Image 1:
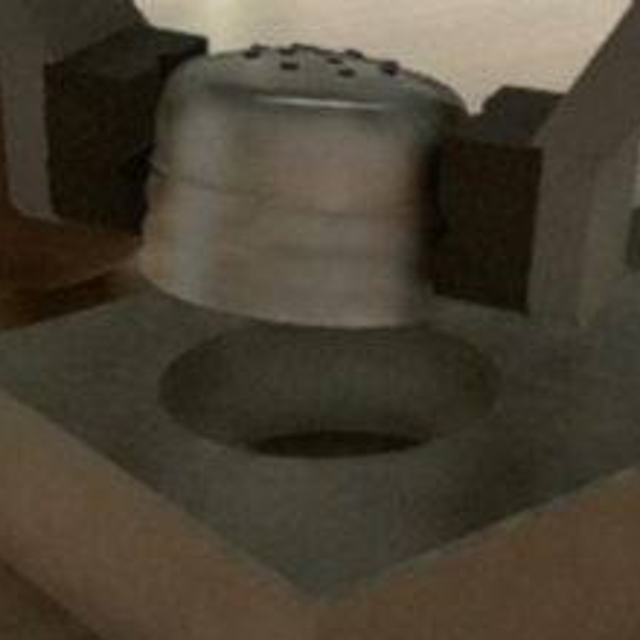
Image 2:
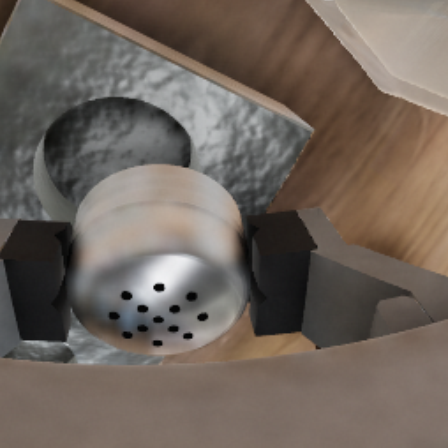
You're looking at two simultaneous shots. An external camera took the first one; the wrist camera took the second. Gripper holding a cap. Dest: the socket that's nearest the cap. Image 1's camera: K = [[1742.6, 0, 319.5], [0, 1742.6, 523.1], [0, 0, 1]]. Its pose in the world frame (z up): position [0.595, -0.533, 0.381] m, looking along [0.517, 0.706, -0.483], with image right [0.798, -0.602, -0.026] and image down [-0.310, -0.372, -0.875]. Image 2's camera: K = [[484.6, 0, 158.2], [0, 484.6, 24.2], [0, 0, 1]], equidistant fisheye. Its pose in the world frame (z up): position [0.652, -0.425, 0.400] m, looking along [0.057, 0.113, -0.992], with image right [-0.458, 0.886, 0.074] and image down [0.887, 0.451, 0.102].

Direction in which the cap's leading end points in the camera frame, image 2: [0.00, -0.24, 0.97]

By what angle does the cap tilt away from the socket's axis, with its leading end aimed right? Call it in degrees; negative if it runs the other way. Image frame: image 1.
-7

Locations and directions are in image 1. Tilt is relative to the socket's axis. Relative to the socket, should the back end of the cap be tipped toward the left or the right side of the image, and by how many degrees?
Toward the left side, 7 degrees
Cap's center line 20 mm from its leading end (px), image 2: (158, 308)
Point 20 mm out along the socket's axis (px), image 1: (323, 182)
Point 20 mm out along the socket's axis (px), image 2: (116, 227)

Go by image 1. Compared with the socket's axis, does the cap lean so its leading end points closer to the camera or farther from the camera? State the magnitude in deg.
Closer, 6°

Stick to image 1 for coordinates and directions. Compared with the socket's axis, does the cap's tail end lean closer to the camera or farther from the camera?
Farther
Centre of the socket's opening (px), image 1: (329, 381)
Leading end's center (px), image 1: (300, 277)
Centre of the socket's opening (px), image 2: (116, 177)

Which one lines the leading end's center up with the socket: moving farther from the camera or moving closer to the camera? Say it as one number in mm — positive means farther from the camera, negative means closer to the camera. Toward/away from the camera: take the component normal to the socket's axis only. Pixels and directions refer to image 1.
-12
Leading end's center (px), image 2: (158, 234)
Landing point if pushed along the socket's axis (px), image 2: (156, 220)

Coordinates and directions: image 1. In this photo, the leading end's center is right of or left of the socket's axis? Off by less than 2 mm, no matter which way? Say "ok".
Left

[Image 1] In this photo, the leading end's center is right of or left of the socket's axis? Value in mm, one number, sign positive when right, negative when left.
-3
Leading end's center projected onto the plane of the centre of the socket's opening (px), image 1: (302, 332)
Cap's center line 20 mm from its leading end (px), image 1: (320, 78)
